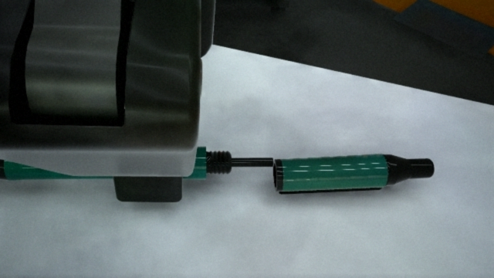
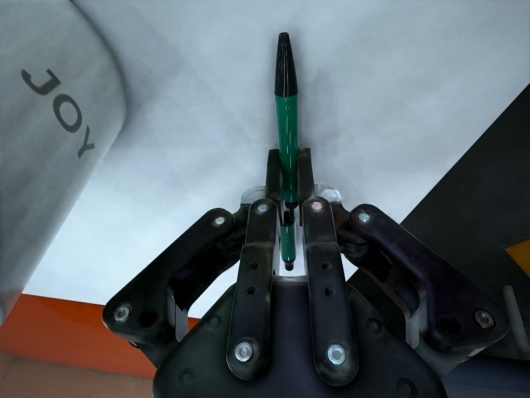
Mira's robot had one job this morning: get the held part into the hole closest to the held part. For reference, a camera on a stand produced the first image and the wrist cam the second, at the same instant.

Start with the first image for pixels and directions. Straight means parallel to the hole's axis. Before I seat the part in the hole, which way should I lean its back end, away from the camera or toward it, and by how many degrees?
Away from the camera, by 3 degrees.
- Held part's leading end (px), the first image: (272, 162)
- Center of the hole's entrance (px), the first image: (275, 175)
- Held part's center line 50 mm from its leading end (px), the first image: (125, 163)
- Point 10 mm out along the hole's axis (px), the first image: (246, 177)
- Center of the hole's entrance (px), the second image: (286, 218)
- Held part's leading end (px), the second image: (292, 220)
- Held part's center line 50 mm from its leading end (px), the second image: (289, 158)
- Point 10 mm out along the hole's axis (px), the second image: (286, 207)
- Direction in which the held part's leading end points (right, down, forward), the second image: [0.10, 0.70, 0.71]
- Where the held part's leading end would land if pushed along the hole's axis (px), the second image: (292, 221)
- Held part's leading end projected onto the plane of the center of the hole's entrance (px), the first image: (274, 162)
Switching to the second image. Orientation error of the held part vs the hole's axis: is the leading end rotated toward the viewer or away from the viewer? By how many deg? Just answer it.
Away, 4°
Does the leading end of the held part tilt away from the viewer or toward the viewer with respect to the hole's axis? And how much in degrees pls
Away, 4°
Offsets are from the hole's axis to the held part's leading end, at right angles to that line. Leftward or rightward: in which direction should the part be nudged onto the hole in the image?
Leftward
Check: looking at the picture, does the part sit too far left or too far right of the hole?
Too far right
